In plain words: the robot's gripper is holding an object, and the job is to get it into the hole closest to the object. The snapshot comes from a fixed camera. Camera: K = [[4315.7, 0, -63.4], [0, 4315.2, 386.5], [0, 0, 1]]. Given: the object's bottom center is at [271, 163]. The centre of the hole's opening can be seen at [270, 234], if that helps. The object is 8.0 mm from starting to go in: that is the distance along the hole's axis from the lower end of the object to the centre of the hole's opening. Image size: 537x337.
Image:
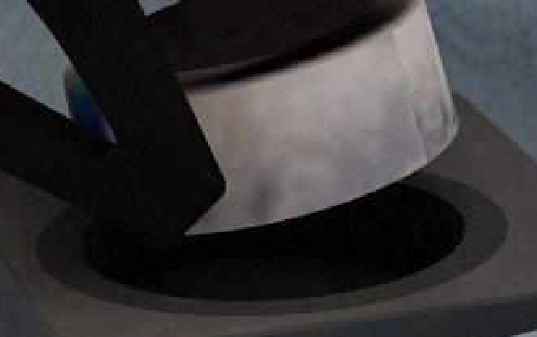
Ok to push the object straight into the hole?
Not yet. Tilt the object's upper end 10° right, pivoting on its bottom. Move the object 0.7 mm left and 8.5 mm towards the camera. Then slide it straight in.
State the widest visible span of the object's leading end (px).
379
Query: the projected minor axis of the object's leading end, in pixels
111
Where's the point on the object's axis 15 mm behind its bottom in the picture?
[248, 67]
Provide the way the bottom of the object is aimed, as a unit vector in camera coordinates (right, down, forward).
[0.25, 0.91, 0.32]
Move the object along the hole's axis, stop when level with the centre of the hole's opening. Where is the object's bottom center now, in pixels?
[274, 215]
